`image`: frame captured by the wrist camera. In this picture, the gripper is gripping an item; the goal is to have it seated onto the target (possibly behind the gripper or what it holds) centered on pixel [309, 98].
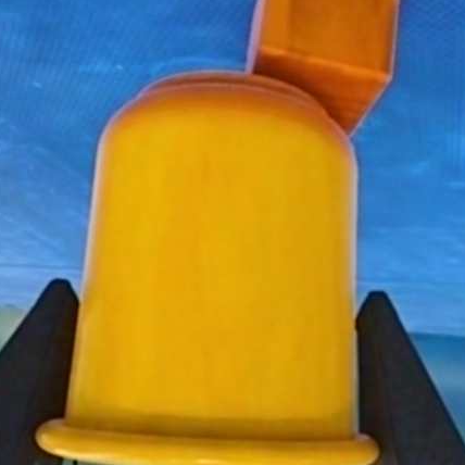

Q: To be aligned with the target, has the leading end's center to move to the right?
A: Yes
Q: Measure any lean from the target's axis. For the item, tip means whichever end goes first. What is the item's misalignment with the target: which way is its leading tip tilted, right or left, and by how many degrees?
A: Left, 4 degrees
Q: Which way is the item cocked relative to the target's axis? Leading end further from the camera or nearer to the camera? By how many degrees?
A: Nearer, 4 degrees
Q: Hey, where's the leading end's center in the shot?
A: (232, 120)
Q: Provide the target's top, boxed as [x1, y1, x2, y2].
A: [237, 47, 394, 139]
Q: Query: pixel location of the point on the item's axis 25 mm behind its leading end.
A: (224, 244)
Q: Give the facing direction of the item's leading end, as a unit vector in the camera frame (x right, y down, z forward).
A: [0.05, -0.99, 0.14]
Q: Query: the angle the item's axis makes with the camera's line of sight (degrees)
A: 65 degrees
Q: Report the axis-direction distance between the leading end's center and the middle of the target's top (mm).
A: 7.1 mm
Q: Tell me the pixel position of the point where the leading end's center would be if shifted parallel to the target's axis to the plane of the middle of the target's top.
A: (237, 88)
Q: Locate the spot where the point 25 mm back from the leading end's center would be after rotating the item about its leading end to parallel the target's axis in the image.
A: (214, 240)
